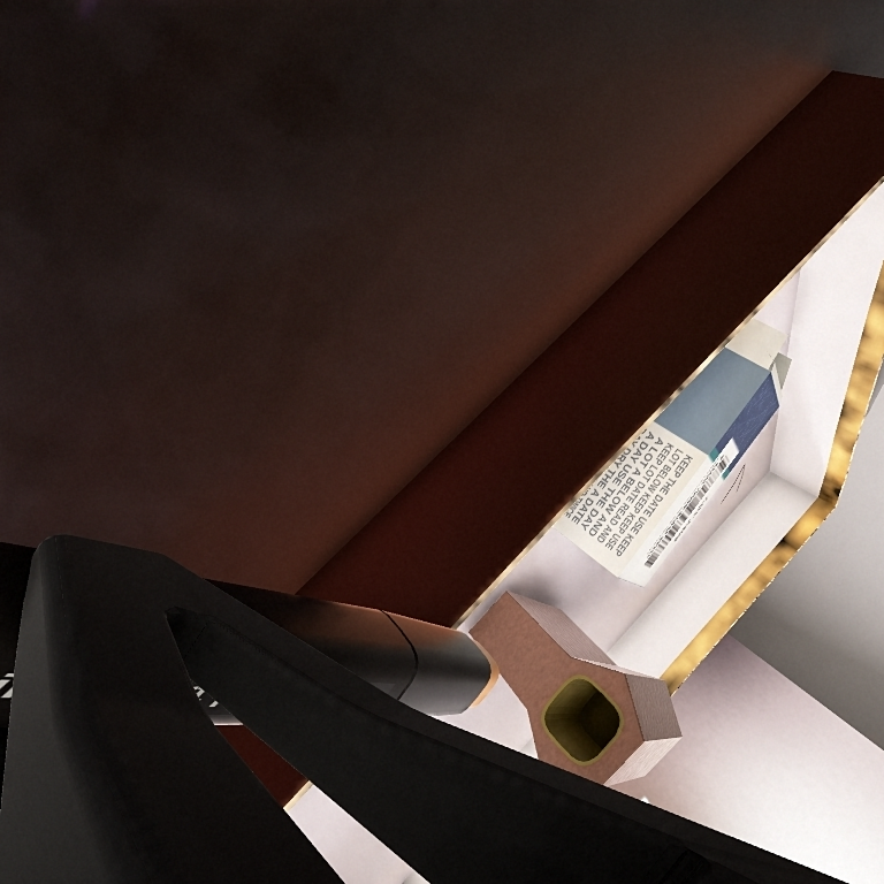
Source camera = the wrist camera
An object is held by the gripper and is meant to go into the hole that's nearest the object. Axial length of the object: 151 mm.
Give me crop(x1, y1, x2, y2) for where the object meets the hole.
crop(340, 354, 870, 884)
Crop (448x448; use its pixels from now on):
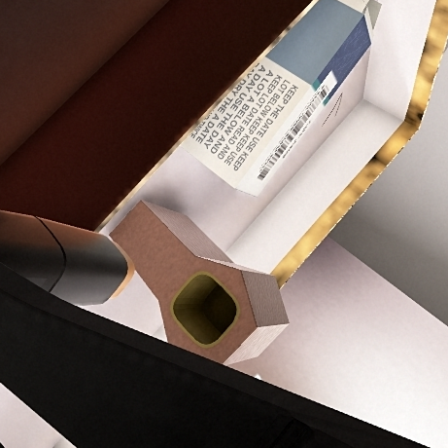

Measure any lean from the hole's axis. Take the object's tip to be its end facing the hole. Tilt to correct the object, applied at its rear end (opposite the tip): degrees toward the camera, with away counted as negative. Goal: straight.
5°

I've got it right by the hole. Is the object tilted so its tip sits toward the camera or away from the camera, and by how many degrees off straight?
Tip toward the camera, 5°

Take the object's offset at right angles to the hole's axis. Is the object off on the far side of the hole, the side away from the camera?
No

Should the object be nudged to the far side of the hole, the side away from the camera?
Yes

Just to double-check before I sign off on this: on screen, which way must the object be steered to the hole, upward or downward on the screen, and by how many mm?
Downward, 9 mm

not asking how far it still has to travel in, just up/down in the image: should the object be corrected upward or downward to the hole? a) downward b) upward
a

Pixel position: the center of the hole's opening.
(204, 308)

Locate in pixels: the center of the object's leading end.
(111, 269)

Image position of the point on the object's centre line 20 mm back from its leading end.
(59, 265)

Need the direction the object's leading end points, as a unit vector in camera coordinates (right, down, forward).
[0.55, 0.29, 0.79]

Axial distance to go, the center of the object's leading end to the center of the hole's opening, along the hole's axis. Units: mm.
101 mm

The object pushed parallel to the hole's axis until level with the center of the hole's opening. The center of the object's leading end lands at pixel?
(236, 283)

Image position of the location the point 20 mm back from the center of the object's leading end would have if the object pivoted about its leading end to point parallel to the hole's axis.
(67, 264)

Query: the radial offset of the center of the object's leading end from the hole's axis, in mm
15
